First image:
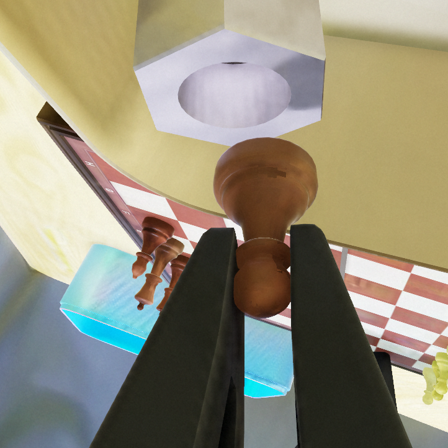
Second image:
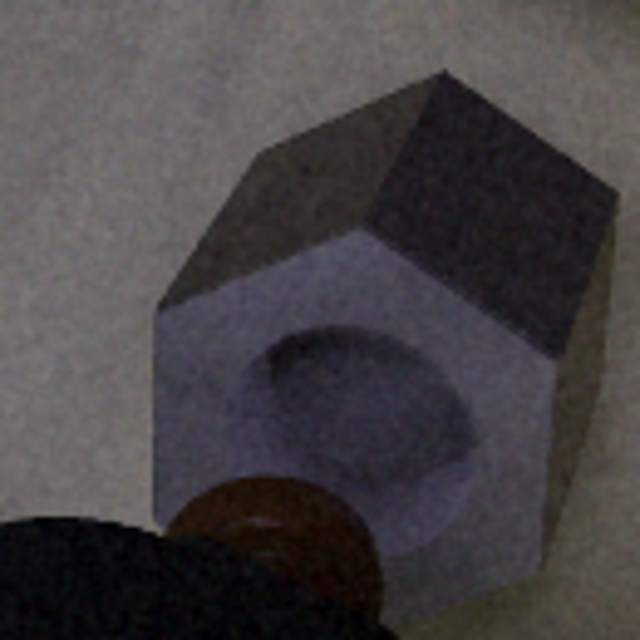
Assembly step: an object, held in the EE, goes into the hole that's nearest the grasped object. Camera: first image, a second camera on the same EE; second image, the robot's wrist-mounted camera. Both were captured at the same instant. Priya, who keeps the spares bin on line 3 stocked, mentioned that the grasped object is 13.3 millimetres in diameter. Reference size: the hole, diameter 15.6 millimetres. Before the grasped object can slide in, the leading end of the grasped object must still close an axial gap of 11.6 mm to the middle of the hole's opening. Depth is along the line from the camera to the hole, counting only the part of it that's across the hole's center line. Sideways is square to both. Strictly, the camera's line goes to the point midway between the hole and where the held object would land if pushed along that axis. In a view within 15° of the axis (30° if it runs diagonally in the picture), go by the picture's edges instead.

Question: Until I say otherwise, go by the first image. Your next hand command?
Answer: Swing the object's back end 3° right and 15° away from the camera, pivoting on its leading end. Move the object 4 mm left. Then push it straight in.
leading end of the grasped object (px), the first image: (265, 172)
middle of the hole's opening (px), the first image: (235, 97)
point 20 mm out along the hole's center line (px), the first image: (238, 232)
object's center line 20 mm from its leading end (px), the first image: (265, 311)
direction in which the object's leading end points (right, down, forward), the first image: [-0.04, -0.70, 0.71]
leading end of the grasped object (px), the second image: (267, 567)
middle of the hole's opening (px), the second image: (349, 445)
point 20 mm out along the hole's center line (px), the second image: (278, 595)
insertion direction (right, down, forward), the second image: [0.18, -0.48, 0.86]
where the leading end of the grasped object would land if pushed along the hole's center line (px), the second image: (309, 482)
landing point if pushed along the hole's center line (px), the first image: (262, 98)
